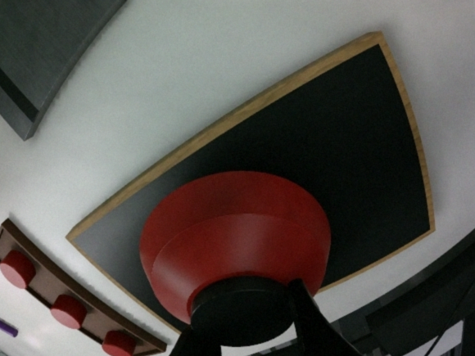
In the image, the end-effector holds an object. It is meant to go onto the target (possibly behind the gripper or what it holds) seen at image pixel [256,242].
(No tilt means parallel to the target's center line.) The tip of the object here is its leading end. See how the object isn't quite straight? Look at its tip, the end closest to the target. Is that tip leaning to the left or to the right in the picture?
Left

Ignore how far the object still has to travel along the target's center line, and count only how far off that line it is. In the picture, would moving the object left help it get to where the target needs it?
No

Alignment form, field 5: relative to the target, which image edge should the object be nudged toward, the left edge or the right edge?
Right edge

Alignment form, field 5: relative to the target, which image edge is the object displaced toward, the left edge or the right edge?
Left edge

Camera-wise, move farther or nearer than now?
Farther

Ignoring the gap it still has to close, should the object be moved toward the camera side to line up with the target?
No

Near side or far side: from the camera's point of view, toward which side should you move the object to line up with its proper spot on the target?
Far side
